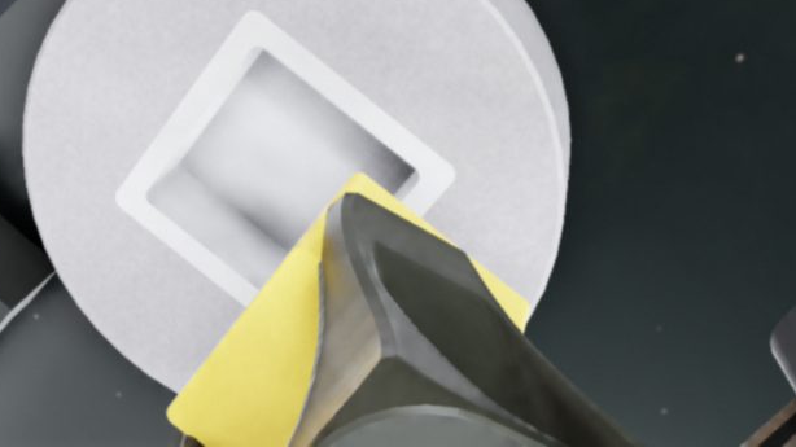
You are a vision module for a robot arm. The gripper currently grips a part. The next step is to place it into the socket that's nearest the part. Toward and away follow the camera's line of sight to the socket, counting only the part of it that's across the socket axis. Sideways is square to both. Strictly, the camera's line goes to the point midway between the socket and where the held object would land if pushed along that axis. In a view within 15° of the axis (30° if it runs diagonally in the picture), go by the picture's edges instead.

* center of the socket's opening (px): [277, 187]
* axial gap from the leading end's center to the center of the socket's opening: 1.98 cm
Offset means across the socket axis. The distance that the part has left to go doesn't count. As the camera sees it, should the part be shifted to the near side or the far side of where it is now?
the near side
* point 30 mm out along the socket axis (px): [224, 254]
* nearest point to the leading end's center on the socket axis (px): [244, 228]
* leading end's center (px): [378, 313]
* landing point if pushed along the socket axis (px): [400, 263]
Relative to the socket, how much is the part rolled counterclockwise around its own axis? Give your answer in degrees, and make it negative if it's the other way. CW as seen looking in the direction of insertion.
+1
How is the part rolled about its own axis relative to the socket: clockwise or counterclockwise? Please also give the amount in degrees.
1 deg counterclockwise
